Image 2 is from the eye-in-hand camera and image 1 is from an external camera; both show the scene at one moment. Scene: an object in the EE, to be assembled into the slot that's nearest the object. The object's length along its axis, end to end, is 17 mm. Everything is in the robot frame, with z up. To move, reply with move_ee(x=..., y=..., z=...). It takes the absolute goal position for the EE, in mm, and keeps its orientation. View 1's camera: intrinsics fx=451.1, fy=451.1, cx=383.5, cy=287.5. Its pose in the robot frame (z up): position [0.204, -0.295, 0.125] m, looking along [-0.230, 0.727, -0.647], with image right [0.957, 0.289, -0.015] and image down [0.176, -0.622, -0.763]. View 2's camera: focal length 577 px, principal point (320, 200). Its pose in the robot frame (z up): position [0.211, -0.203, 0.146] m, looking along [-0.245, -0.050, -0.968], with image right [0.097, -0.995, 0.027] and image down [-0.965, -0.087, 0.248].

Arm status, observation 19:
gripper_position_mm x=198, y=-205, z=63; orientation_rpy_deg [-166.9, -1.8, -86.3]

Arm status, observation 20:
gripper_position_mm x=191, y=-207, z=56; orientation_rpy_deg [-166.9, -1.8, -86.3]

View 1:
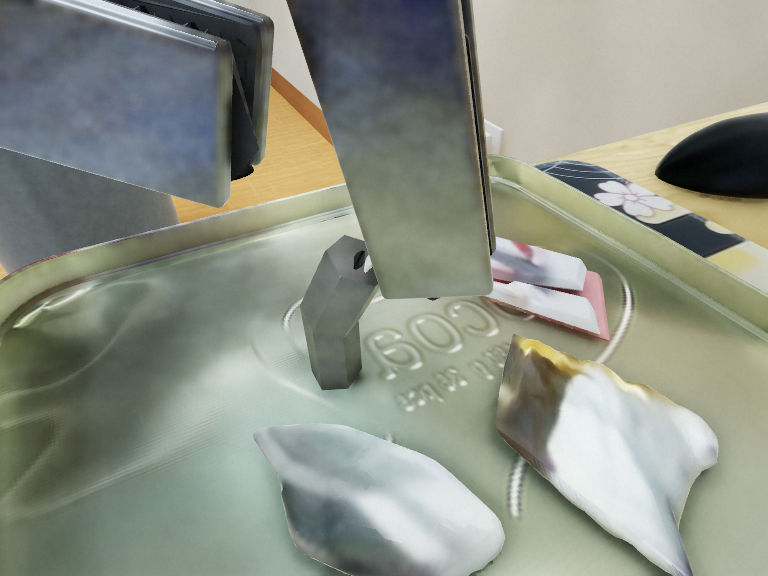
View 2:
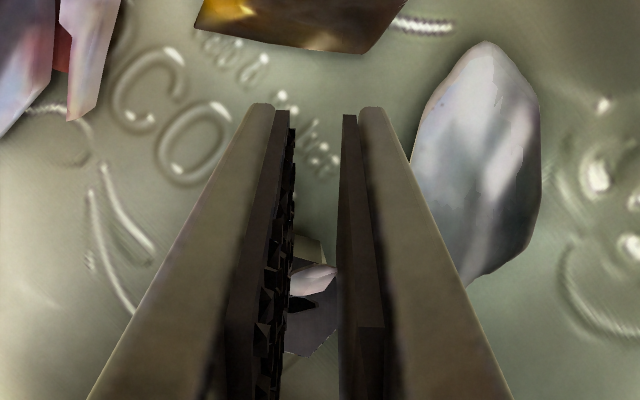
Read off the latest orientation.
[-166.9, -1.8, -86.3]
